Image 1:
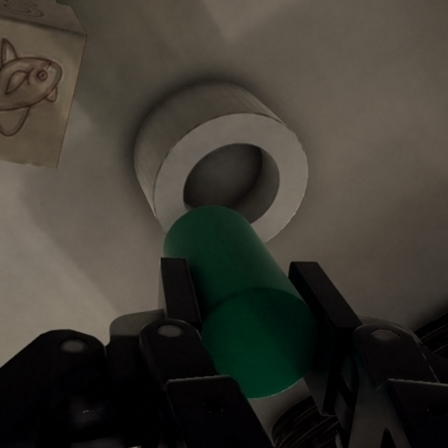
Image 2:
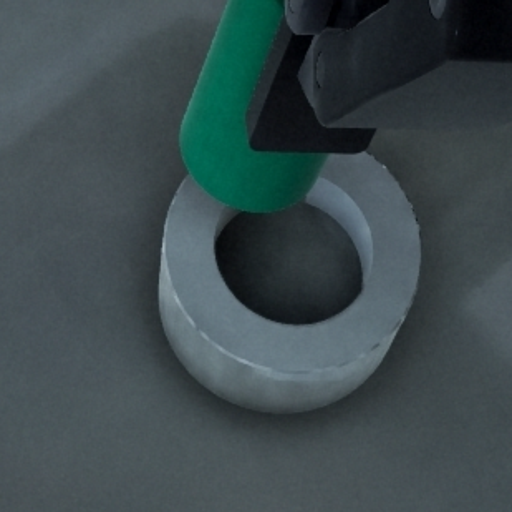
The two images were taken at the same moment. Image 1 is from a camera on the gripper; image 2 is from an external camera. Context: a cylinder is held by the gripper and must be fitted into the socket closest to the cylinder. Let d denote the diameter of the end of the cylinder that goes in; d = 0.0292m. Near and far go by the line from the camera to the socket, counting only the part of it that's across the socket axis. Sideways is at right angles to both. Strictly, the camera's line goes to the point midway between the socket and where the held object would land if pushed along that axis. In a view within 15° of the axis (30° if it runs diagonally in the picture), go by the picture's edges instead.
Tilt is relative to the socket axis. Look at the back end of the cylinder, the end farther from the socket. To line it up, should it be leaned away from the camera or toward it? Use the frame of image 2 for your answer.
Toward it
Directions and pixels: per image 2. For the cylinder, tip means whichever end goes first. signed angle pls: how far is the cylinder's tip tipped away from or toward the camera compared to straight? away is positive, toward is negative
-11°
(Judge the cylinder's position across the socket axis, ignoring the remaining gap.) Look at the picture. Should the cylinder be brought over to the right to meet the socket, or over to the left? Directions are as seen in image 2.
right
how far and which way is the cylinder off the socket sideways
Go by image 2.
13.1 mm left
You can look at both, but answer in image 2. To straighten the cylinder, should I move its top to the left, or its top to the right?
Top to the left
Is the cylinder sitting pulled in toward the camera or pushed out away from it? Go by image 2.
Pushed out away from the camera, 9.6 mm.
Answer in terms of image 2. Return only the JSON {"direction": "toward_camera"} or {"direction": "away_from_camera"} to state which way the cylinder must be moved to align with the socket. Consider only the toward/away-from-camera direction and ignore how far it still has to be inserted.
{"direction": "toward_camera"}
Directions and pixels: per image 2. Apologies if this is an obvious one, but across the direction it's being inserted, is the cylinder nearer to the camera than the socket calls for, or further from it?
further
